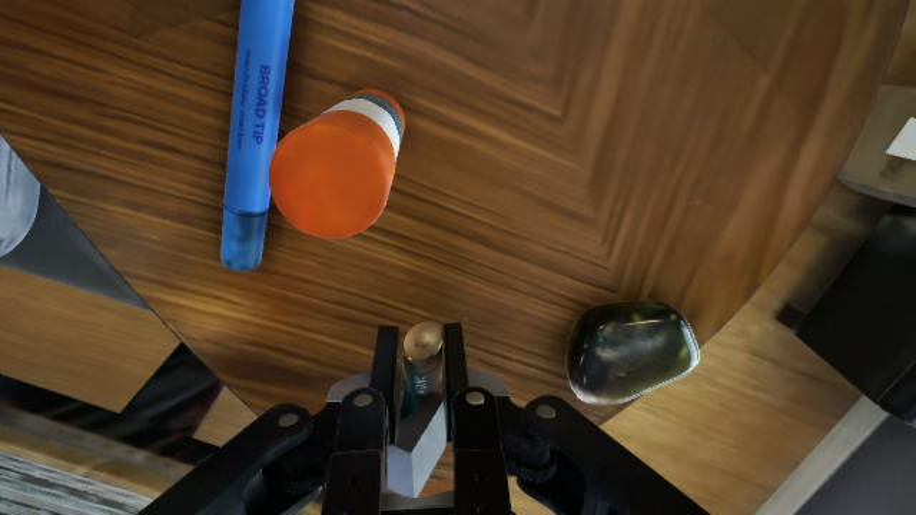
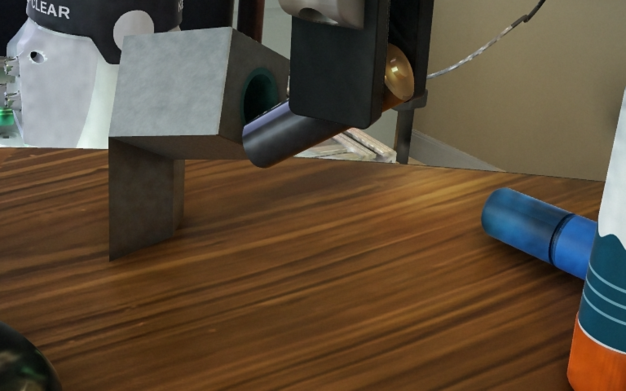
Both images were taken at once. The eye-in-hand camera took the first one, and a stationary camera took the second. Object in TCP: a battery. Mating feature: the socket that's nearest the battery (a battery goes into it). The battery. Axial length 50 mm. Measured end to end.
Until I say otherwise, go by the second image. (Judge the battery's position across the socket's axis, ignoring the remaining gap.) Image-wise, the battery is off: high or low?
Low

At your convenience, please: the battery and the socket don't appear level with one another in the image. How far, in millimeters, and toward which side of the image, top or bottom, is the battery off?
Toward the bottom, 11.3 mm

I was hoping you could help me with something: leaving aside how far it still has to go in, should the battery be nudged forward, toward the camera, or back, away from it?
back

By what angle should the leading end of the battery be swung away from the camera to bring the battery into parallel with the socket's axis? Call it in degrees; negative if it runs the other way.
-6

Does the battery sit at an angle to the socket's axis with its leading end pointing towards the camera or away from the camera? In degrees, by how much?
Away, 6 deg
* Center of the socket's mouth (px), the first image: (398, 405)
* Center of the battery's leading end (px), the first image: (423, 379)
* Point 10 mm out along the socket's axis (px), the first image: (396, 390)
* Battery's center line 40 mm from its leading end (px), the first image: (422, 349)
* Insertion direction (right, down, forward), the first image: [-0.02, 0.79, 0.62]
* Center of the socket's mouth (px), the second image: (259, 102)
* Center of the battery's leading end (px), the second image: (258, 145)
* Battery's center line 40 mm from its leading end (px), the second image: (371, 81)
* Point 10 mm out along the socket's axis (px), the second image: (289, 101)
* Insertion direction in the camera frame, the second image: [-0.84, -0.02, 0.54]
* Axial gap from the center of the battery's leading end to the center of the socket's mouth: 5.2 mm
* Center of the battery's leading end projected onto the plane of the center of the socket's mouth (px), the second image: (242, 145)
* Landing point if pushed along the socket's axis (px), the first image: (423, 387)
